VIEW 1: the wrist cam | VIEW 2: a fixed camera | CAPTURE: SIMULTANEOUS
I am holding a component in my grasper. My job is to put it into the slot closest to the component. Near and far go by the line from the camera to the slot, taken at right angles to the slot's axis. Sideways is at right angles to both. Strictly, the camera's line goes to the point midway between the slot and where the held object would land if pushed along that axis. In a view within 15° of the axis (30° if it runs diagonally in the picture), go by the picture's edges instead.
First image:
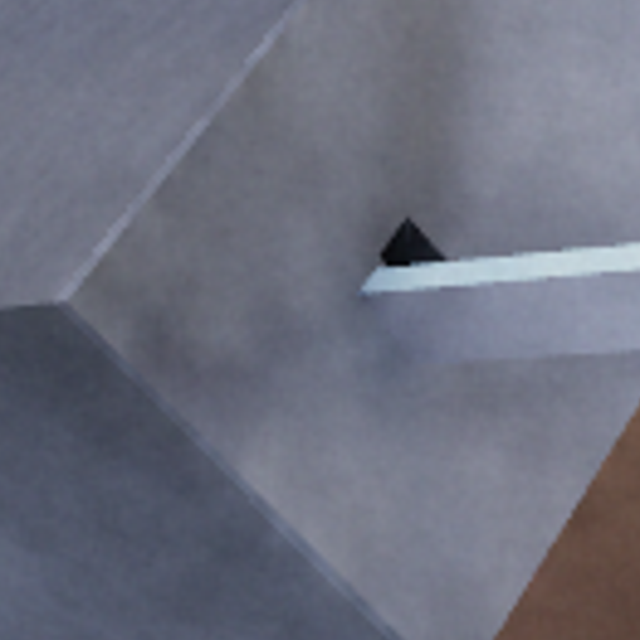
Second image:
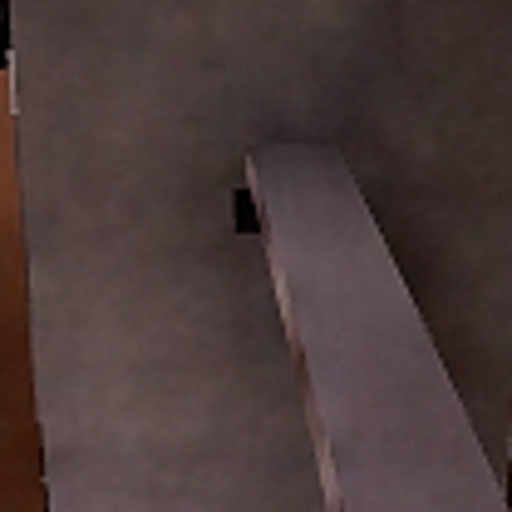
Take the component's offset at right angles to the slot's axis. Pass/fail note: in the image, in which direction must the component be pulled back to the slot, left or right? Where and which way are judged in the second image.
Left
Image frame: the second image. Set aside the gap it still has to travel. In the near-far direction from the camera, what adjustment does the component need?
Move it farther from the camera.
